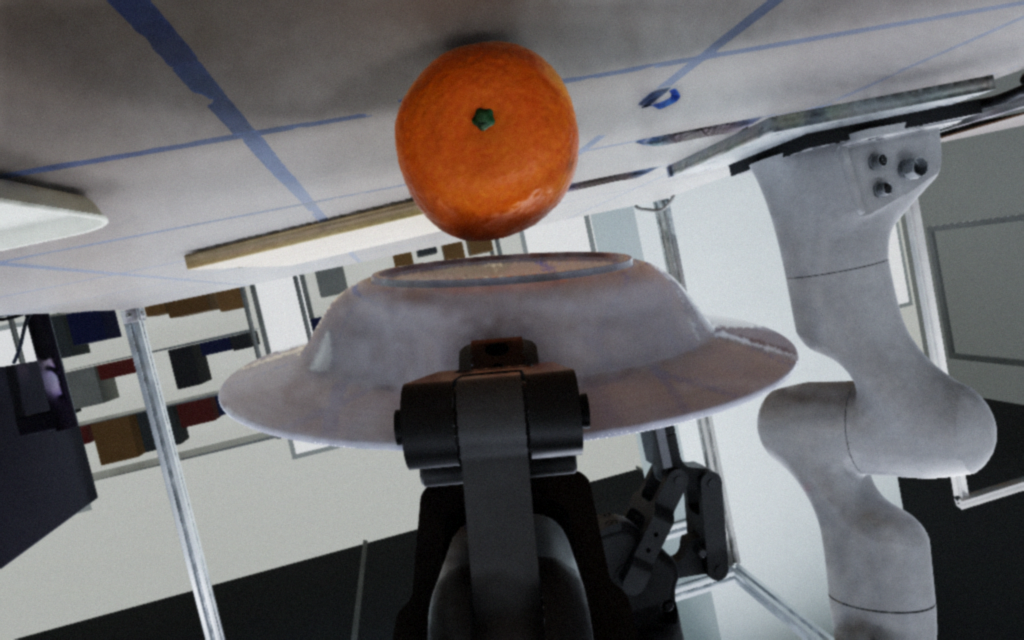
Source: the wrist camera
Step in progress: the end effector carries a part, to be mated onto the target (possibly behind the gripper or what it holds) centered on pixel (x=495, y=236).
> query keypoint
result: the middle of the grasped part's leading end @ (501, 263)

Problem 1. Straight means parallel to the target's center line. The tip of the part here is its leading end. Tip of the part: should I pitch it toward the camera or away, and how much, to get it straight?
Away, 6°

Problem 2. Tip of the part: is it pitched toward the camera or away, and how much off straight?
Toward, 6°

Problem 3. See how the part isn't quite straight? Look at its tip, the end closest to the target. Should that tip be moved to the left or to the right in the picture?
Left

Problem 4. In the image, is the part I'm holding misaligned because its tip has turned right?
Yes

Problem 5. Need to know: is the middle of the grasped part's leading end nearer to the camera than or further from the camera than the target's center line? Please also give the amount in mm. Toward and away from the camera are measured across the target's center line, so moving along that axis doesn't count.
Can't tell exactly from this view: somewhere between 11 mm nearer and 20 mm further. A closer look or another angle would help.

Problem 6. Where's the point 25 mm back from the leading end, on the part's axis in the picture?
(506, 325)

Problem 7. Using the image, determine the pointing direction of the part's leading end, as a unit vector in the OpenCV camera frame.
[-0.07, -0.98, -0.17]

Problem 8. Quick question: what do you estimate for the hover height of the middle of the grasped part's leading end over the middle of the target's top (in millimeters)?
12 mm

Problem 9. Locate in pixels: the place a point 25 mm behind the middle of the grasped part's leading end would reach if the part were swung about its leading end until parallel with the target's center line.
(515, 324)
